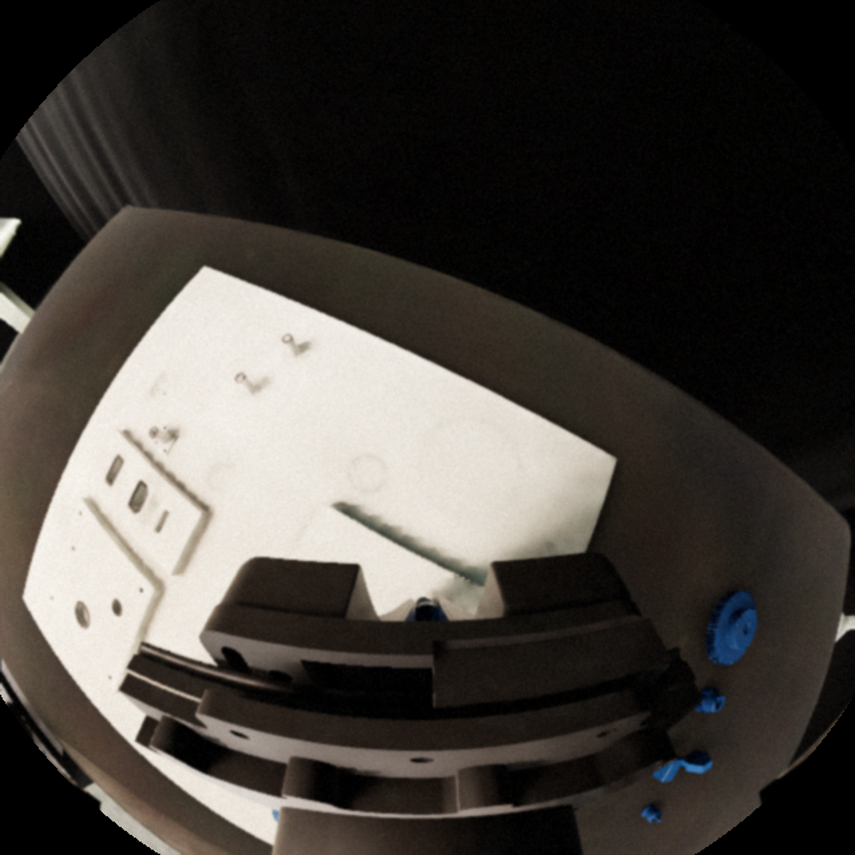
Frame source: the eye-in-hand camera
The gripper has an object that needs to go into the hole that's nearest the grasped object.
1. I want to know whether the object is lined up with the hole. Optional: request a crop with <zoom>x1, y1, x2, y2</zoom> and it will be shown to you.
<zoom>330, 540, 470, 680</zoom>
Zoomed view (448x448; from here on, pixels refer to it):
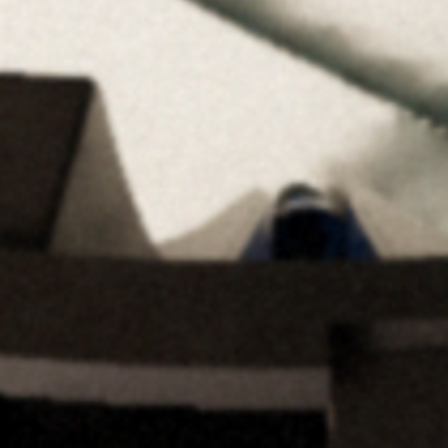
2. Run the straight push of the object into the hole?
Not yet. Move the object 0.5 mm to the left and 1.5 mm toward the top of the picture. Then guide it straight in.
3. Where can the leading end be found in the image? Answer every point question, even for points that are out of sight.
(303, 217)
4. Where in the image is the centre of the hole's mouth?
(300, 208)
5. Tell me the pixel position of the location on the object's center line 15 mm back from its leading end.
(306, 232)
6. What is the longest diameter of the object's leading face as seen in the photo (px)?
49
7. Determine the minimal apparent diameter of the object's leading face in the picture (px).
45
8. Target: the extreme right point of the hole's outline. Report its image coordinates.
(327, 208)
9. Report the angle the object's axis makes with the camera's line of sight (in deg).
9
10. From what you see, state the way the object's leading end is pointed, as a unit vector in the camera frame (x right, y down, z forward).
[-0.04, 0.35, 0.94]
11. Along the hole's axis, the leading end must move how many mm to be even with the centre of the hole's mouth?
Unclear from nearly end-on: probably 0 to 9 mm. A side view would help.
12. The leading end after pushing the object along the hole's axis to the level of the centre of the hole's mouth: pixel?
(303, 217)
